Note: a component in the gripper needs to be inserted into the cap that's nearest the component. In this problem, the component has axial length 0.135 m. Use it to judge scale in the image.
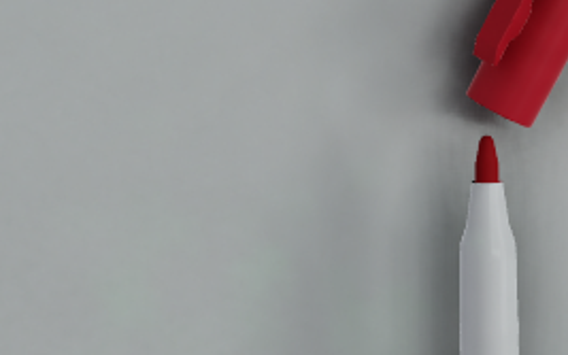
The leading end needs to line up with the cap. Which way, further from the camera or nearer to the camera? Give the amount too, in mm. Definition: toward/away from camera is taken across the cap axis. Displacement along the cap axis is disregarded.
Unclear from this view: probably between 7.0 mm nearer and 10.0 mm further. I'd look again from closer, or from another side.
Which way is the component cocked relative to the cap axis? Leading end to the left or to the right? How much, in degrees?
28° left
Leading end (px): [486, 134]
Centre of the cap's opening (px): [498, 111]
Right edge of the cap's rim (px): [526, 126]
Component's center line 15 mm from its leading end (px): [487, 239]
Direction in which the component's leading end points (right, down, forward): [-0.01, -0.99, -0.10]
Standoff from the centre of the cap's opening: 3.2 mm
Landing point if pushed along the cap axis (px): [496, 114]
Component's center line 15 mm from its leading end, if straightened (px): [438, 227]
